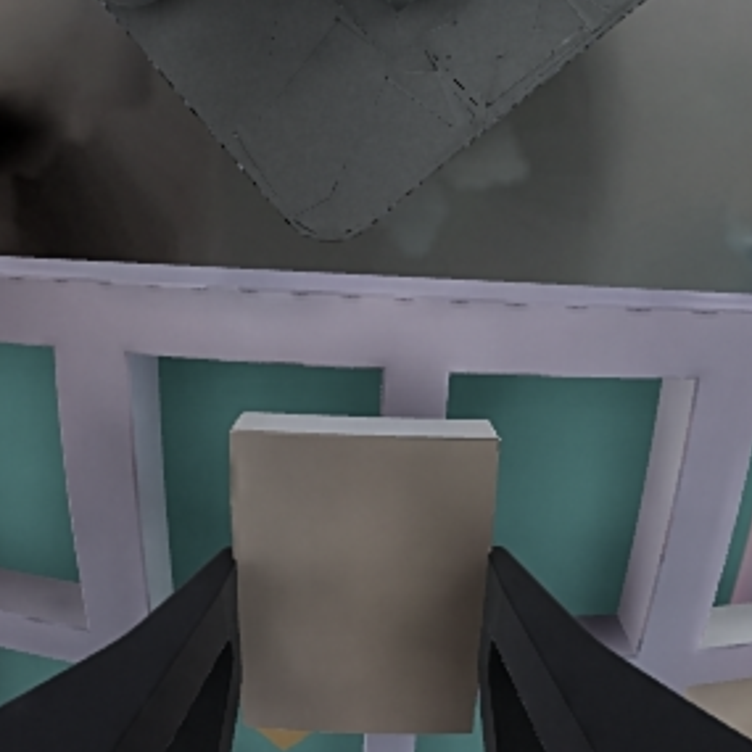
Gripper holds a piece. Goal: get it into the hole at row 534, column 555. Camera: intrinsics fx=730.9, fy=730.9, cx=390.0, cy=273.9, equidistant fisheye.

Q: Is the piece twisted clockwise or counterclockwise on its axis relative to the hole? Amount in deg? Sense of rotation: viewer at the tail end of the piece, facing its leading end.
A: 1° counterclockwise
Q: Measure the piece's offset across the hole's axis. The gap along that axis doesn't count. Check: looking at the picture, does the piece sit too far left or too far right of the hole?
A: Too far left
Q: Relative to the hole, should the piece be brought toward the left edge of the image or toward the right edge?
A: It should be brought toward the right edge.
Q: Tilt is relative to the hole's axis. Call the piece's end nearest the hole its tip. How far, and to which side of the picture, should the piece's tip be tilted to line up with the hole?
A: 2° to the right
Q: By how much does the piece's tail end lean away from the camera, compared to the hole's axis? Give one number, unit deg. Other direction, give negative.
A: -6
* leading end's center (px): [361, 572]
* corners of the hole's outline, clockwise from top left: [447, 370], [697, 377], [637, 657], [422, 662]
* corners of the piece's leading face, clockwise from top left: [241, 411], [490, 419], [466, 700], [251, 693]
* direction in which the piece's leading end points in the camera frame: [-0.01, -0.07, 1.00]
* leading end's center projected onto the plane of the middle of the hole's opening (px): [362, 554]
